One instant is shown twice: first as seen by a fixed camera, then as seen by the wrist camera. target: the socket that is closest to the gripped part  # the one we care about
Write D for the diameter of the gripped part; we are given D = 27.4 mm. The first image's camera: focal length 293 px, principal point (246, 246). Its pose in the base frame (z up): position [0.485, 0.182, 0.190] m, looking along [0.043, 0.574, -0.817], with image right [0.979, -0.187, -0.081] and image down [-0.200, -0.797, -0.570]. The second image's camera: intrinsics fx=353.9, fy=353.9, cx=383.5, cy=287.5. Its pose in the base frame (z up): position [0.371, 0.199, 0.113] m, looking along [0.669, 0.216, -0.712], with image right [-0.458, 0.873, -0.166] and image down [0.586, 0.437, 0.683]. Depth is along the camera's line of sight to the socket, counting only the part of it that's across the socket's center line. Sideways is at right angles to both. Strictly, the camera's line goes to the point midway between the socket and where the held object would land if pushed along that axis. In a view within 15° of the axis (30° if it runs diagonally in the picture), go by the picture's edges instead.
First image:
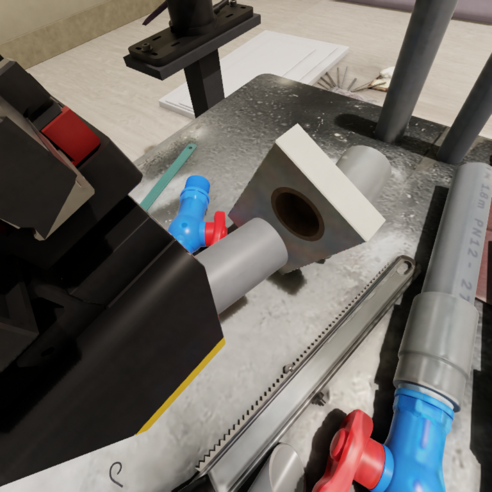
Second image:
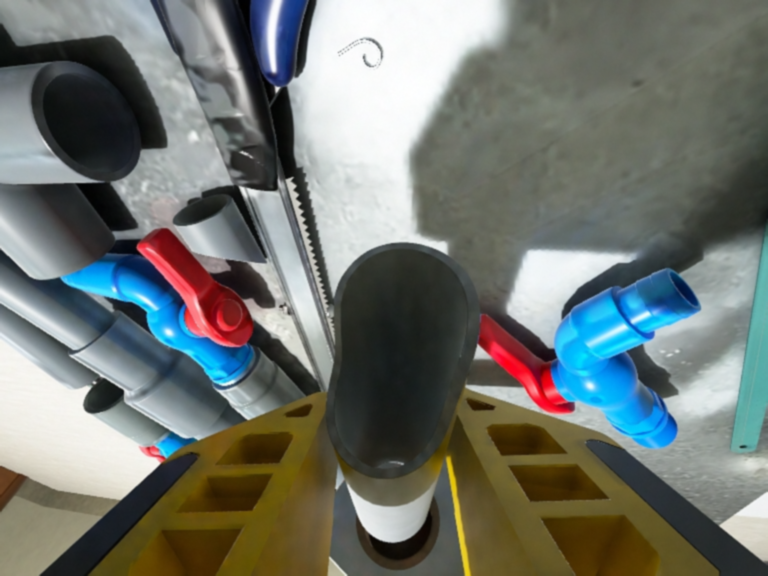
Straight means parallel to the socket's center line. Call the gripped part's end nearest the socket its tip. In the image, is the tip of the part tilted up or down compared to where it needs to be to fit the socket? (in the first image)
down
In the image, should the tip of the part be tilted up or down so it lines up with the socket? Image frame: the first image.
up
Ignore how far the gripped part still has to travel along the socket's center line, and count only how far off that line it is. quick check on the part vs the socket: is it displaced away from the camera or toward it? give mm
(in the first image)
away from the camera, 1.0 mm
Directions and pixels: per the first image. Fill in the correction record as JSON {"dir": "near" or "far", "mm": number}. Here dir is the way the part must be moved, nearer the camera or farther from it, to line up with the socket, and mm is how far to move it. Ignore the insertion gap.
{"dir": "near", "mm": 1.0}
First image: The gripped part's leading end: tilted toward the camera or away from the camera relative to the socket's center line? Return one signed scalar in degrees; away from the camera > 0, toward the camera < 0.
0
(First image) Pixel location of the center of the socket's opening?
(296, 215)
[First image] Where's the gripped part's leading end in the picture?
(268, 241)
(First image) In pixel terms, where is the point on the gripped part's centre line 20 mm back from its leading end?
(236, 263)
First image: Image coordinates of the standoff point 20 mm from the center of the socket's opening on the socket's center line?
(271, 239)
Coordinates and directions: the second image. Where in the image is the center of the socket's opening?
(397, 517)
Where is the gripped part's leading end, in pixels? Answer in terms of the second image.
(392, 497)
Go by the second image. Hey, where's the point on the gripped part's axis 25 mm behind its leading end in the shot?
(391, 477)
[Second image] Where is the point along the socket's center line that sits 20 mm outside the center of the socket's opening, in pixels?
(391, 501)
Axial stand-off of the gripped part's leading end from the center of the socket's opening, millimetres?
21.3 mm
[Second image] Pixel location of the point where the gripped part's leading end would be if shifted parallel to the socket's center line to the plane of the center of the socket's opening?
(398, 514)
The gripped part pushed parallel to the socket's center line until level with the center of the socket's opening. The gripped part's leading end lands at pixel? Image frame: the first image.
(295, 216)
